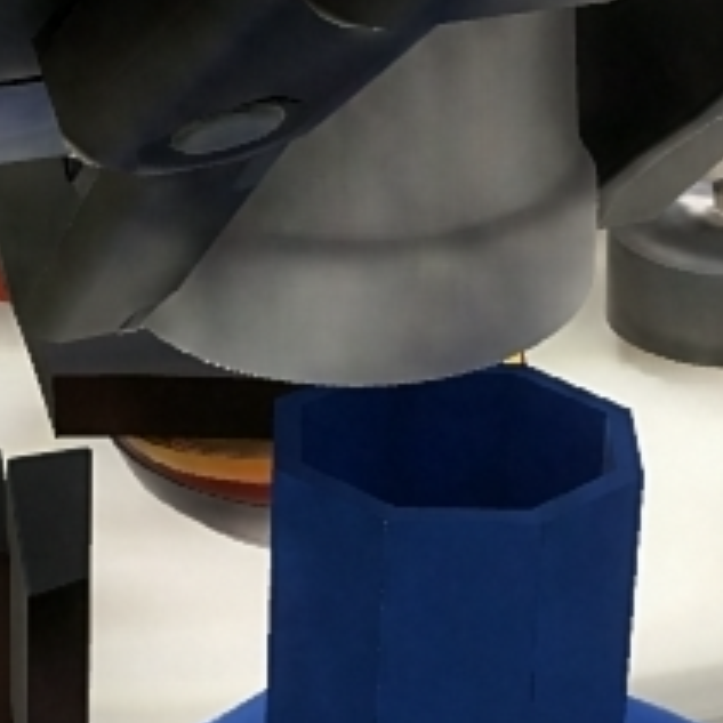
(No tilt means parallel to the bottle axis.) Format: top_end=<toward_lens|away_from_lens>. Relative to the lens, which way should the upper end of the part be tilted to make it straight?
top_end=away_from_lens

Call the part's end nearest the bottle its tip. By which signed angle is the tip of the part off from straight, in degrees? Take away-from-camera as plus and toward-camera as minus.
+5°

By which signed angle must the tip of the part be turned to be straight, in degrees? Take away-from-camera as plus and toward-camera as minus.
-5°

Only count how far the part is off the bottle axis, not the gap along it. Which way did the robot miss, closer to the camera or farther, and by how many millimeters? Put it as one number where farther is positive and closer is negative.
+8.5 mm

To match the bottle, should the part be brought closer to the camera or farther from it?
Closer

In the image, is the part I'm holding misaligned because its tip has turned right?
Yes

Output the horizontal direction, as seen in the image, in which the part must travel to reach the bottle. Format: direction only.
right
